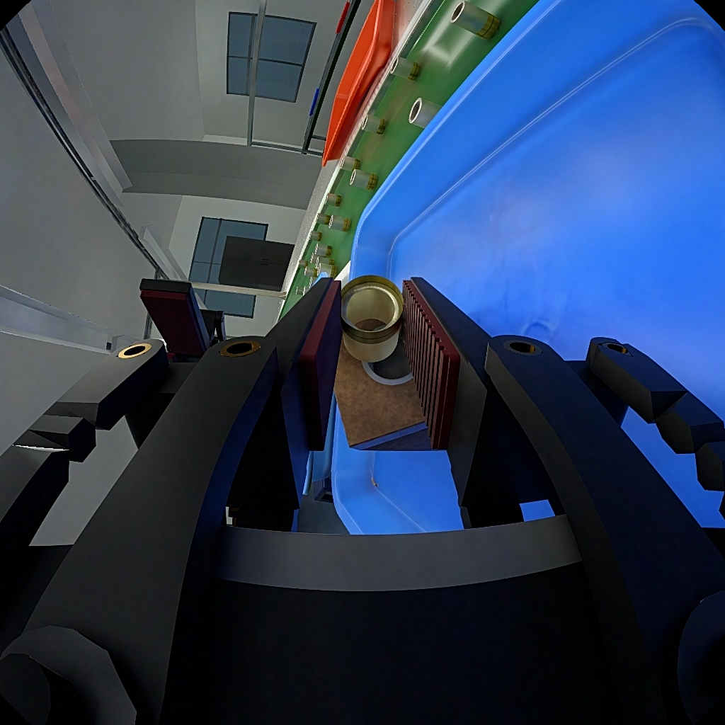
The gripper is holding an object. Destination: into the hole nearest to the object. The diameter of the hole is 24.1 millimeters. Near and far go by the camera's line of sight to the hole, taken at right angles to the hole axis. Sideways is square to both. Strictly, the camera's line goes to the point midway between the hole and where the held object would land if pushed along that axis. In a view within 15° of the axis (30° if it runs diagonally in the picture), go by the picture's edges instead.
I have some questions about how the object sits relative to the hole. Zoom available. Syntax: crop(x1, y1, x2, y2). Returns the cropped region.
crop(300, 270, 440, 410)
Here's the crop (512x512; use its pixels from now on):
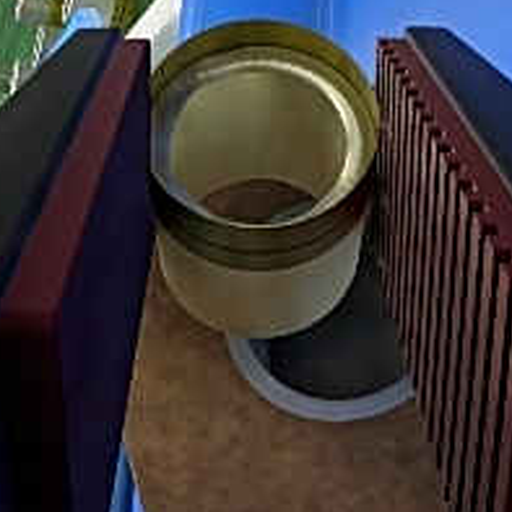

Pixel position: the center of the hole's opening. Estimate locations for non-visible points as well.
(341, 302)

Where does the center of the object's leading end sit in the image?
(258, 245)

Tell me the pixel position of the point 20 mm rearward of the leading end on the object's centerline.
(258, 166)

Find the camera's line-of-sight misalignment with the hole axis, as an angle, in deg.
22

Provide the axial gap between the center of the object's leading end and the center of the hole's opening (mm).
6.5

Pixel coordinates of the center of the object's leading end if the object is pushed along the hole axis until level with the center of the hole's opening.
(271, 266)

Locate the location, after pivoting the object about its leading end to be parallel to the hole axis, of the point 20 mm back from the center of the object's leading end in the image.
(214, 171)

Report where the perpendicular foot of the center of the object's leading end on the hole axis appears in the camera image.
(332, 283)

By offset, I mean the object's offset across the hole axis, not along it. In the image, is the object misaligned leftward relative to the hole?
Yes

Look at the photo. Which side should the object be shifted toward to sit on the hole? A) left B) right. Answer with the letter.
B

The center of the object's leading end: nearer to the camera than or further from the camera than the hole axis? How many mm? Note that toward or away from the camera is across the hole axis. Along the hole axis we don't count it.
8.6 mm further

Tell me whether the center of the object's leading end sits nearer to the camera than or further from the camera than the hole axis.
Further

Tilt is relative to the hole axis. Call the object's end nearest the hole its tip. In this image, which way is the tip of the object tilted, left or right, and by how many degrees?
Left, 12 degrees

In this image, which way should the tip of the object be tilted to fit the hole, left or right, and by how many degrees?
Right, 12 degrees

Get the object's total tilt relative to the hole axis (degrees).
13
